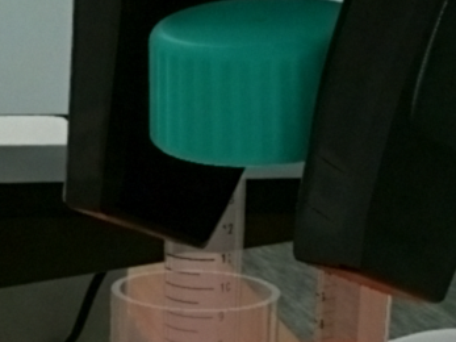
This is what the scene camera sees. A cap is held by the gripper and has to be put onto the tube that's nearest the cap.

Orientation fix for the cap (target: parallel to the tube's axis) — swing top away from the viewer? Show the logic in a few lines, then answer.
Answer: If it were straight, the cap would be seen about 82° from end-on
It's seen about 71° from end-on
Its top leans 82 - 71 = 11° toward the viewer, so its lower end points away from the viewer
Answer: Yes
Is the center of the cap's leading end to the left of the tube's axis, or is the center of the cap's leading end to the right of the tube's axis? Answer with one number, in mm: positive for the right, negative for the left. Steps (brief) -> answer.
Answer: Lower end at (260, 129), tube at (195, 289)
Gap along the axis ≈ 16.3 mm
Pushed straight on, it lands at (253, 294)
Its miss has a component of 58.4 px to the right
Scale that way ≈ 10.15 px/mm
Offset = 58.4 / 10.15 = 5.8 mm
Answer: 5.8
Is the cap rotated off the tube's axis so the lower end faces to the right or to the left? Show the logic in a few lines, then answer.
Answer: Lower end at (260, 129)
10 mm back along its center line: (257, 26)
If it were straight, that would be at (265, 23)
The difference has a component of 8.1 px to the left
At about 10.83 px/mm, that's 8.1 / 10.83 = 0.7 mm
Its top leans asin(0.7 / 10) = 4° that way, so its lower end points to the right
Answer: Right
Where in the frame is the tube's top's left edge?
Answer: (110, 286)
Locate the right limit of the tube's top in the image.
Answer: (280, 292)
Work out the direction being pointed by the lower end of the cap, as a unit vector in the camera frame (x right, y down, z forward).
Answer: [0.10, 0.90, 0.42]
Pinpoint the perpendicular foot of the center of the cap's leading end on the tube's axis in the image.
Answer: (200, 126)
